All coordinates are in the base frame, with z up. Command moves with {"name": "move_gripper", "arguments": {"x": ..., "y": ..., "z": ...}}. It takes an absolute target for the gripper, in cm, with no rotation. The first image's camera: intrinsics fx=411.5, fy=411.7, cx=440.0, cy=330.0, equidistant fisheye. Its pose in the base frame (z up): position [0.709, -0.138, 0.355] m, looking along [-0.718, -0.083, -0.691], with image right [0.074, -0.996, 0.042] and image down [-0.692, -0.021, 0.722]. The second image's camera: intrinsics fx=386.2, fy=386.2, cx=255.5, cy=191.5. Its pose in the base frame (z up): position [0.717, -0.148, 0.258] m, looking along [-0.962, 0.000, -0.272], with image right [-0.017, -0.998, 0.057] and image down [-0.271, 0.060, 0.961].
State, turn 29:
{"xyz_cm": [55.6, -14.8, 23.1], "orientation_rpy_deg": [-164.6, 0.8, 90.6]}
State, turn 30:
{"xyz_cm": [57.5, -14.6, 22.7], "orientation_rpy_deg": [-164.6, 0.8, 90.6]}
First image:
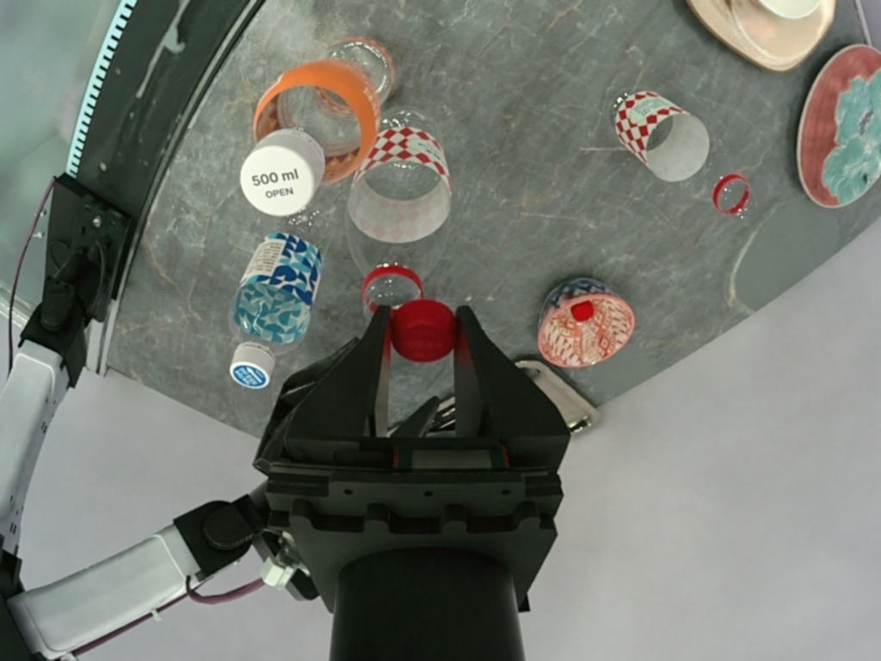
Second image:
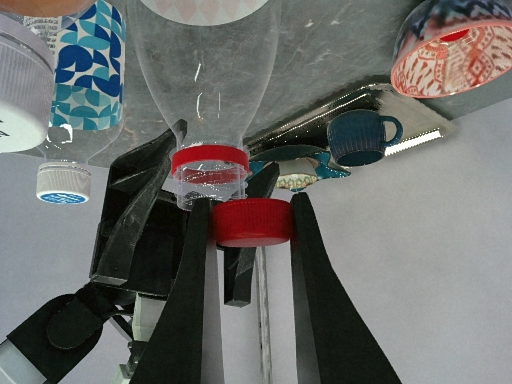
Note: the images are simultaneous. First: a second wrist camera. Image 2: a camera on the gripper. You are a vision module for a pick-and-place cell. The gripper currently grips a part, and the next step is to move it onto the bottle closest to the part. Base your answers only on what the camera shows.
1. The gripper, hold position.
{"name": "move_gripper", "arguments": {"x": 57.5, "y": -14.6, "z": 22.7}}
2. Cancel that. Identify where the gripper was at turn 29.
[55.6, -14.8, 23.1]
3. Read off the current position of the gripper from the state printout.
[57.5, -14.6, 22.7]
